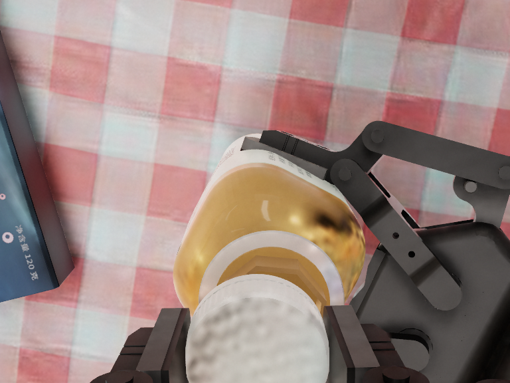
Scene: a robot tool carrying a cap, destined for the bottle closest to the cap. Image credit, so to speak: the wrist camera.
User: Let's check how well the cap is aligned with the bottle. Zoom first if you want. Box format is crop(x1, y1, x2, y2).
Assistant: crop(140, 120, 390, 370)
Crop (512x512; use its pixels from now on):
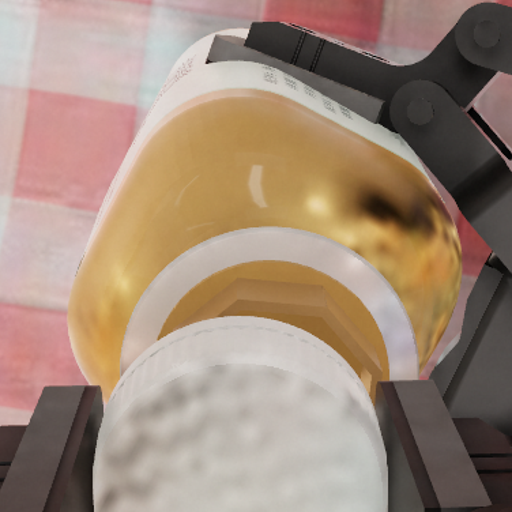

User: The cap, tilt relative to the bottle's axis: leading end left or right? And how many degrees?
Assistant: 0 degrees

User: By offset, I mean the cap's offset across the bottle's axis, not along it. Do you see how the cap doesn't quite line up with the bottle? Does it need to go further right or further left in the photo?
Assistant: It needs to go further right.

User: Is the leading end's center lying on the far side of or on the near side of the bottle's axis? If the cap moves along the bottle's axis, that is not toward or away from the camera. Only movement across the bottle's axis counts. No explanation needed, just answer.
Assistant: far side

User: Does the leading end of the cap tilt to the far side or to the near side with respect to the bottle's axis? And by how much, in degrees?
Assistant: 0 degrees
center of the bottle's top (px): (271, 404)
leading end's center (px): (239, 449)
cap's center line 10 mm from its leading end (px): (240, 485)
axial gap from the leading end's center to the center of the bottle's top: 7.2 mm
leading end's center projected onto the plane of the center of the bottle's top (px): (239, 426)
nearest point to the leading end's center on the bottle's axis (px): (272, 427)
